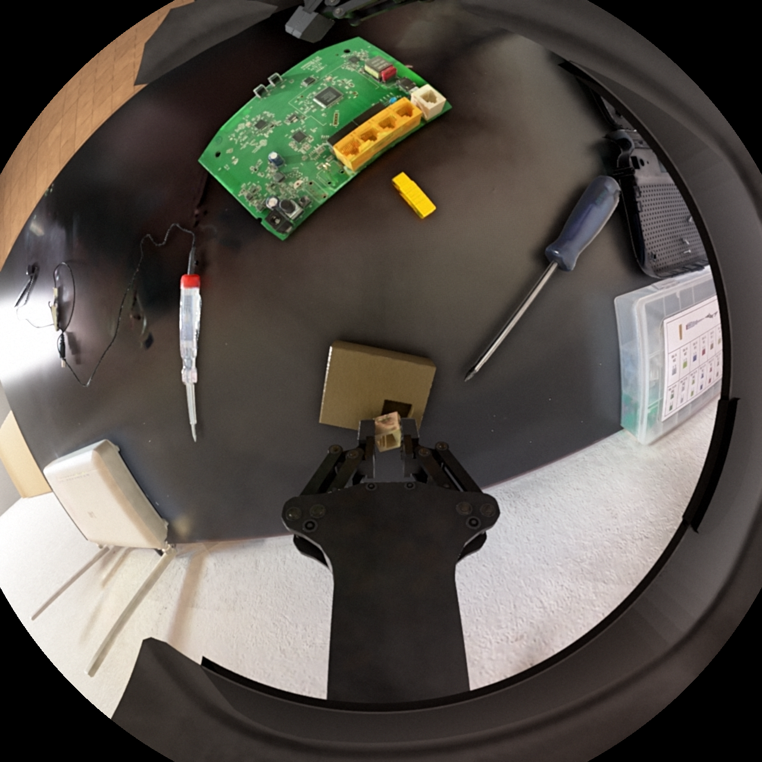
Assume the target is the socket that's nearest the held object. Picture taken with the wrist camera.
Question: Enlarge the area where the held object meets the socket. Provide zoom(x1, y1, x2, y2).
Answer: zoom(340, 370, 440, 470)
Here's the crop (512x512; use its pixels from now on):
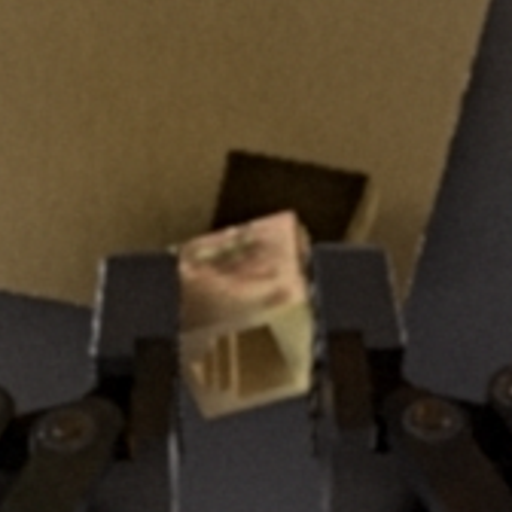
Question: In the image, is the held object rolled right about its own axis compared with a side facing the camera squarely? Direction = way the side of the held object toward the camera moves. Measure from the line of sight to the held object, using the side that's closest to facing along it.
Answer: No
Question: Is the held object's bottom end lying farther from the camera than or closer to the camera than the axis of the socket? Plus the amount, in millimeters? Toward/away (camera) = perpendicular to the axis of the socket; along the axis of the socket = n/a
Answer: 4.3 mm farther
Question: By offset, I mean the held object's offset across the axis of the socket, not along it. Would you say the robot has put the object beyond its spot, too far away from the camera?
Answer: Yes
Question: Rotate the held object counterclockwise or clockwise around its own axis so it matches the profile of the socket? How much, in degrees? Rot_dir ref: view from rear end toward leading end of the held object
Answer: 32 degrees clockwise
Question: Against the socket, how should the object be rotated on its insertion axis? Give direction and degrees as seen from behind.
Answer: Clockwise 32°
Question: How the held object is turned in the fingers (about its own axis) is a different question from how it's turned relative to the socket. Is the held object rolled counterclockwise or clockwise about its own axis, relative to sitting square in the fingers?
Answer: Counterclockwise
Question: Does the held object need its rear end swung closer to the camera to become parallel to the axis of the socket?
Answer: Yes
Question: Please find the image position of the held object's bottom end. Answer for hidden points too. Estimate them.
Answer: [249, 270]
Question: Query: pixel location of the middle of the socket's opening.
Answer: [293, 219]
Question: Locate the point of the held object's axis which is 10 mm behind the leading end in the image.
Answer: [252, 326]
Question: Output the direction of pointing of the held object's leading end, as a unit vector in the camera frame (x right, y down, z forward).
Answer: [-0.02, -0.52, 0.85]
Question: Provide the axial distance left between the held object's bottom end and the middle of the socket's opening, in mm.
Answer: 4.1
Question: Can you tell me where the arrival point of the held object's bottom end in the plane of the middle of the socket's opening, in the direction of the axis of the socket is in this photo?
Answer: [248, 255]
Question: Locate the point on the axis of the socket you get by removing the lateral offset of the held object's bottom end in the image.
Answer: [294, 233]
